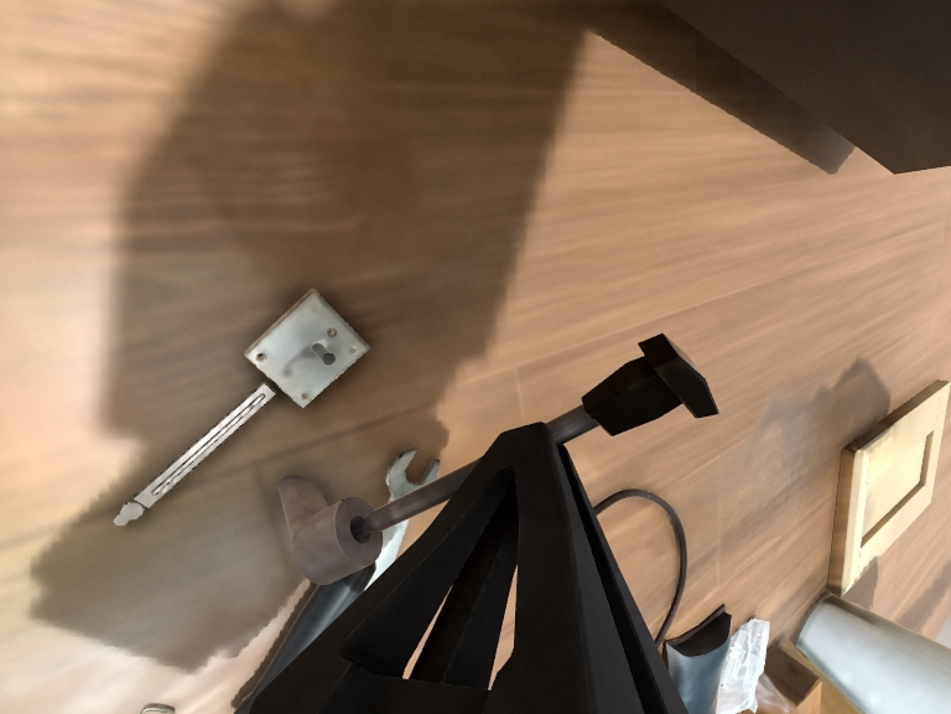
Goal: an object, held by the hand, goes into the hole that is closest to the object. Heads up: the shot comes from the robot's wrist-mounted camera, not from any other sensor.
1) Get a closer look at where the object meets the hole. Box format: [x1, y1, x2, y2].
[330, 440, 460, 570]
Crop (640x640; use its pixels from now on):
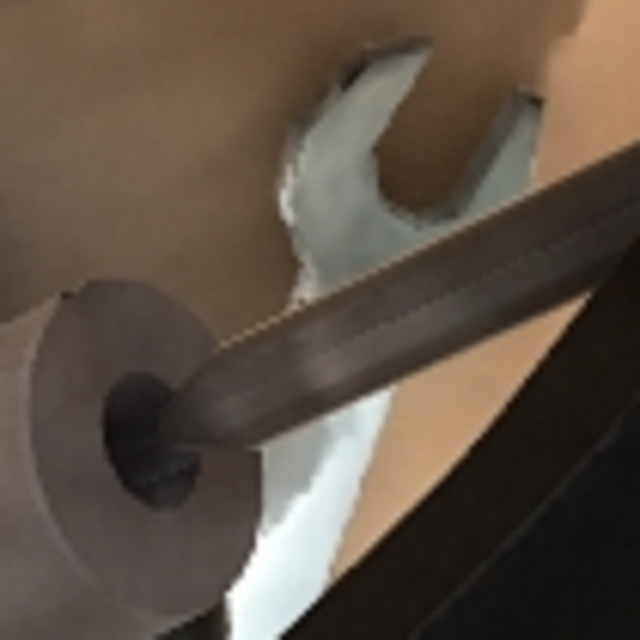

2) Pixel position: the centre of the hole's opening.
[152, 440]

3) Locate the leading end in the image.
[175, 428]

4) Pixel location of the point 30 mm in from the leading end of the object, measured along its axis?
[532, 248]

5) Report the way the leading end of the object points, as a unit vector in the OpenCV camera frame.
[-0.80, 0.49, 0.33]

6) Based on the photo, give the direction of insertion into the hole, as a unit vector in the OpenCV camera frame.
[-0.83, 0.49, 0.27]

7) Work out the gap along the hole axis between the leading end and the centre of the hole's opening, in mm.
2.0 mm

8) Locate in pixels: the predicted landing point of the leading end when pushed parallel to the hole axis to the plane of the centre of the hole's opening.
[151, 439]

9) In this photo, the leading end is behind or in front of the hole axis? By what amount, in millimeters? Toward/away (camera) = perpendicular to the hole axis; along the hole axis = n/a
0.0 mm

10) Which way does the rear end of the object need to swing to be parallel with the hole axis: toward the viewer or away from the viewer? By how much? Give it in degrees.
away, 4°
